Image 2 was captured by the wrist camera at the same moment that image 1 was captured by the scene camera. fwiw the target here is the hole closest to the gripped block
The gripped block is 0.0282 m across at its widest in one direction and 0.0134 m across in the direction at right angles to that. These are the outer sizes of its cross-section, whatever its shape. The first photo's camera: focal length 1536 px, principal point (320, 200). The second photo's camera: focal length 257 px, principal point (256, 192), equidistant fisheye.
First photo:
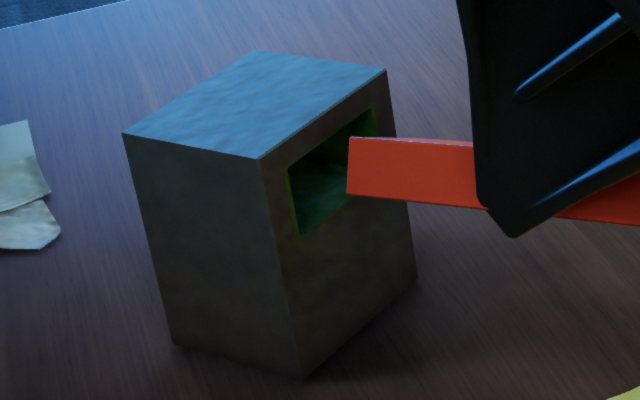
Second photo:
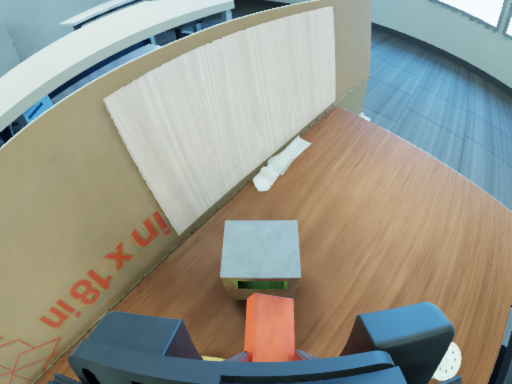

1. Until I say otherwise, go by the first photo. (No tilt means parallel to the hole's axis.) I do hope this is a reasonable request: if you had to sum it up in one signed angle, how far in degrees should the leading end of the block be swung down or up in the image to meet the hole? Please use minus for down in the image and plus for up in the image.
+4°
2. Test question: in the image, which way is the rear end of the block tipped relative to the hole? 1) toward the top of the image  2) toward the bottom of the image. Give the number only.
1
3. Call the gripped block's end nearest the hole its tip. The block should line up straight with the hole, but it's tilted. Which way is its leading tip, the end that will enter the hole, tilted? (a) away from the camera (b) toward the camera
a
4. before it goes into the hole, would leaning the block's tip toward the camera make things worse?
no
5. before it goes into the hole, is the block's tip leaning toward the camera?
no
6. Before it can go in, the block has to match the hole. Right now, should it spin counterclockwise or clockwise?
counterclockwise
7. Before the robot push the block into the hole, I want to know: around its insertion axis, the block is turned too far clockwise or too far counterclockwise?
Too far clockwise
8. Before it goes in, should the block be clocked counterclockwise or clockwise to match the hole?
counterclockwise
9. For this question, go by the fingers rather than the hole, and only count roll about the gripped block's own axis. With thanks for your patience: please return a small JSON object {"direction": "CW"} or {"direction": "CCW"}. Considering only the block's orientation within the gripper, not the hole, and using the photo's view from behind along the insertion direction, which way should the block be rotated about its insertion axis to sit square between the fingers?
{"direction": "CCW"}
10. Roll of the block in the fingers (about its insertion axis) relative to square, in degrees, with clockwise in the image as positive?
28°
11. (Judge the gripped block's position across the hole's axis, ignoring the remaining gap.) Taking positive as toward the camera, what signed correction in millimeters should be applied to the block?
+5.4 mm
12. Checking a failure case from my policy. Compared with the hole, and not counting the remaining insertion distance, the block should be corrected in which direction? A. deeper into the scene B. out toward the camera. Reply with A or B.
B
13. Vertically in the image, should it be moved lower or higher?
Lower
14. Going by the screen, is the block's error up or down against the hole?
The error is up on the screen.
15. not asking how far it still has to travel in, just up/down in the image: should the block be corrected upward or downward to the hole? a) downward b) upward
a
